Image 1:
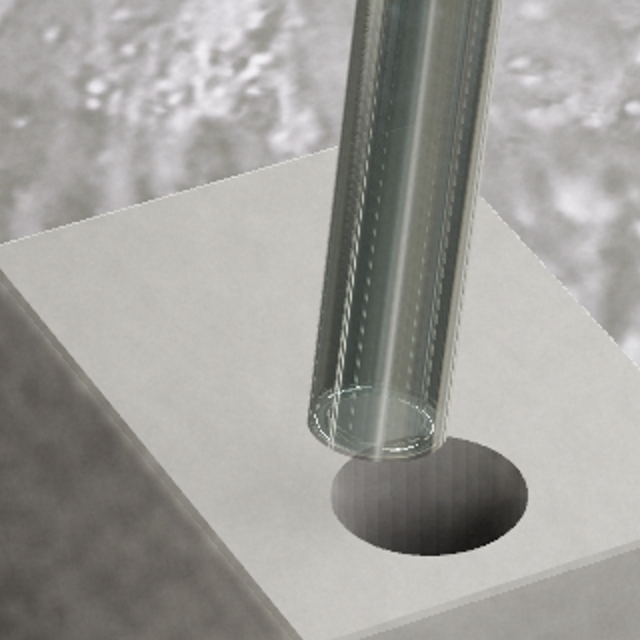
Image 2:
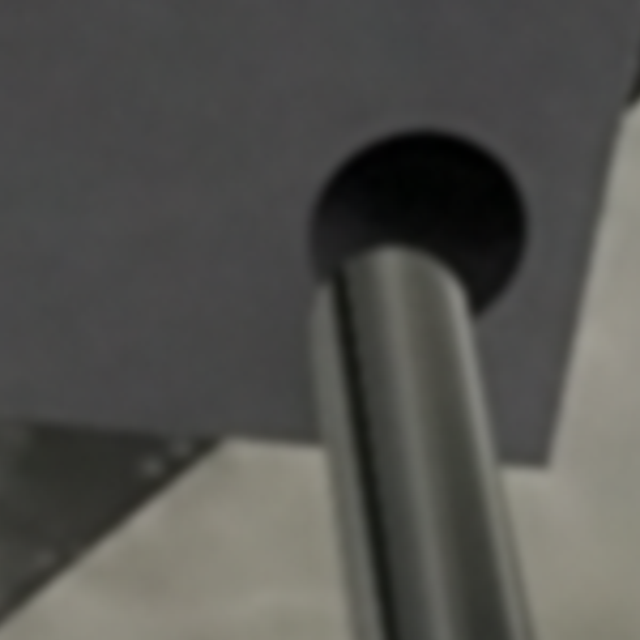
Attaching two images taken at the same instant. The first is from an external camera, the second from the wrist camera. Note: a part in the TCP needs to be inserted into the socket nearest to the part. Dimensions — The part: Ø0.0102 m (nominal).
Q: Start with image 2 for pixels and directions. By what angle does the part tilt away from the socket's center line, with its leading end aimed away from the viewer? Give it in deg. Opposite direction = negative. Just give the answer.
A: 8

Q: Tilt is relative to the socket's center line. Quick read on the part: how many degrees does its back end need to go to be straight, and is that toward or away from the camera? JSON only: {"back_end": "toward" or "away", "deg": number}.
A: {"back_end": "away", "deg": 8}

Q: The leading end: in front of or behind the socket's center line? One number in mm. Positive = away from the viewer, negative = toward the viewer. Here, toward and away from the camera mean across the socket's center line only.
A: 2.7
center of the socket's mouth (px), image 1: [429, 495]
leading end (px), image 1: [376, 424]
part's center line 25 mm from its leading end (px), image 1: [414, 121]
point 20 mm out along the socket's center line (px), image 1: [429, 270]
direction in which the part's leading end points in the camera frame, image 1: [-0.15, 0.83, 0.53]
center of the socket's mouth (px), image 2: [417, 235]
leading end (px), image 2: [388, 327]
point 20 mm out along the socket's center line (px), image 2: [438, 384]
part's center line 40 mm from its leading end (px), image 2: [427, 558]
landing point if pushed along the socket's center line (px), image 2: [382, 281]
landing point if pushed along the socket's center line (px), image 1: [377, 495]

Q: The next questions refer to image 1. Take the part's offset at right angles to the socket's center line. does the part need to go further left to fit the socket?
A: no

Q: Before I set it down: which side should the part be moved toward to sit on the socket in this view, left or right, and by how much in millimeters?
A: Right, 3.8 millimeters
